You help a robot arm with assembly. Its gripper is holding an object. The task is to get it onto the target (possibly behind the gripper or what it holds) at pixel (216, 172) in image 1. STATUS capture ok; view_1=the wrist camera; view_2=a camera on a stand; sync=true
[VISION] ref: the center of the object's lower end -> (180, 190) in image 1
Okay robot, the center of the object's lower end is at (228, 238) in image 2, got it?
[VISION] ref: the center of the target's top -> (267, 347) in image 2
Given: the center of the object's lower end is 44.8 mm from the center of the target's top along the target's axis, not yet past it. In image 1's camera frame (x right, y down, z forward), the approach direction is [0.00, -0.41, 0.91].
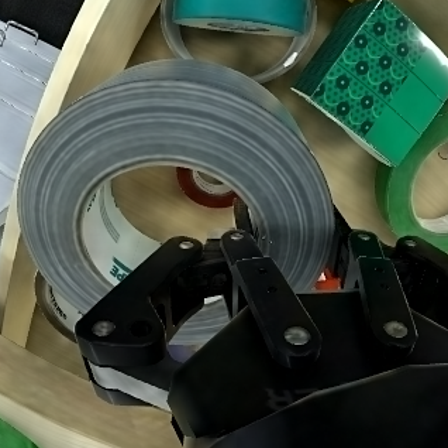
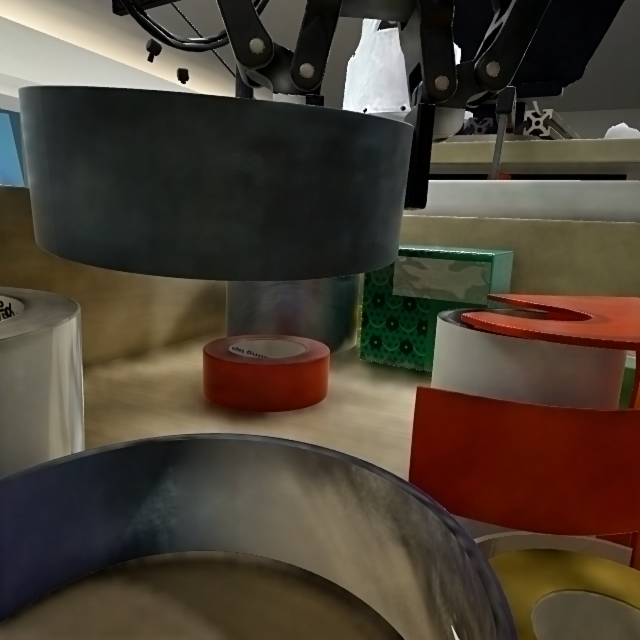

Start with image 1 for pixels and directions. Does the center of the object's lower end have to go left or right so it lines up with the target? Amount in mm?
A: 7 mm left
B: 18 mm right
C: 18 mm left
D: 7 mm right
B
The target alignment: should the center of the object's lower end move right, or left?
right
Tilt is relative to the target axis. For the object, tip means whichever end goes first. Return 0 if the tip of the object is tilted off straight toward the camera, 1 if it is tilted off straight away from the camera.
0
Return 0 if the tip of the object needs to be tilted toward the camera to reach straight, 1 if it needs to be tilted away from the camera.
1
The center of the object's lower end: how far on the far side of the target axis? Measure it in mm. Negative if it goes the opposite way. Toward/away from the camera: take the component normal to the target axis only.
-1
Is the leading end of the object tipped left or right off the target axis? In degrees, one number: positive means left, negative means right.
3
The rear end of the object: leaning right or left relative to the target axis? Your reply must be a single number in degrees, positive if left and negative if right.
-3
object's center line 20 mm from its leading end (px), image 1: (176, 211)
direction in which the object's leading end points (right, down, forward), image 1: [-0.03, -0.52, 0.85]
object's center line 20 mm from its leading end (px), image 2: (229, 188)
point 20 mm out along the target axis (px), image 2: (268, 300)
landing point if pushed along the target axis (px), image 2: (228, 343)
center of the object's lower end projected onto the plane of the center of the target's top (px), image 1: (190, 164)
